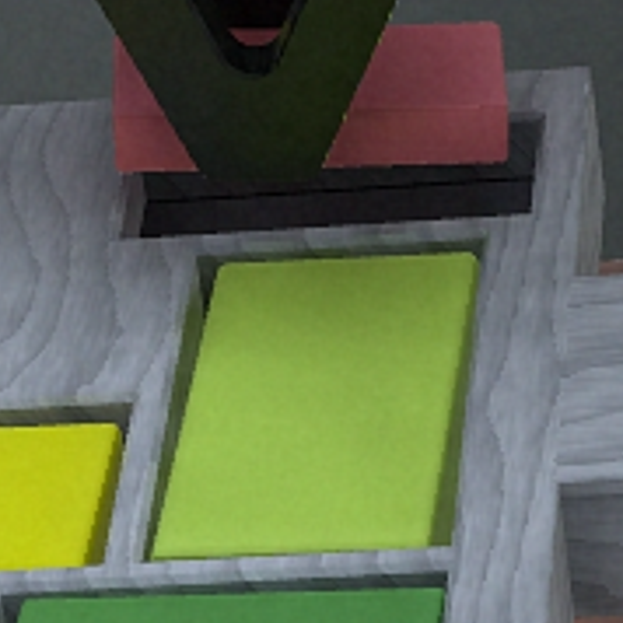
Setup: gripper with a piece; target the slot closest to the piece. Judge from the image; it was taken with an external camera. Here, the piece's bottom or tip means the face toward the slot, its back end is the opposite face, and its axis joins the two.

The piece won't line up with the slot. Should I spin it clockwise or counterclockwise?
Spin it 6° clockwise.
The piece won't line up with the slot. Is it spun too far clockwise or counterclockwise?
It's spun 6° too far counterclockwise.
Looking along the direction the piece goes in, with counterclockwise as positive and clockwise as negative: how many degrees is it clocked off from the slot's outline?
6°
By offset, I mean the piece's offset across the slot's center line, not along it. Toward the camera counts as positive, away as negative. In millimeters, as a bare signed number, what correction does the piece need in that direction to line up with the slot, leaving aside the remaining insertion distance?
5.2
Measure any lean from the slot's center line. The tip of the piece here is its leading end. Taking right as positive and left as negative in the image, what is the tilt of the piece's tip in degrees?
-6°
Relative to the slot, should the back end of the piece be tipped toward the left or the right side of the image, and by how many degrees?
Toward the left side, 6 degrees
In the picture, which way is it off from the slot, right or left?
left
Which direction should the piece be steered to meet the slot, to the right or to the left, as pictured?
It should be steered to the right.
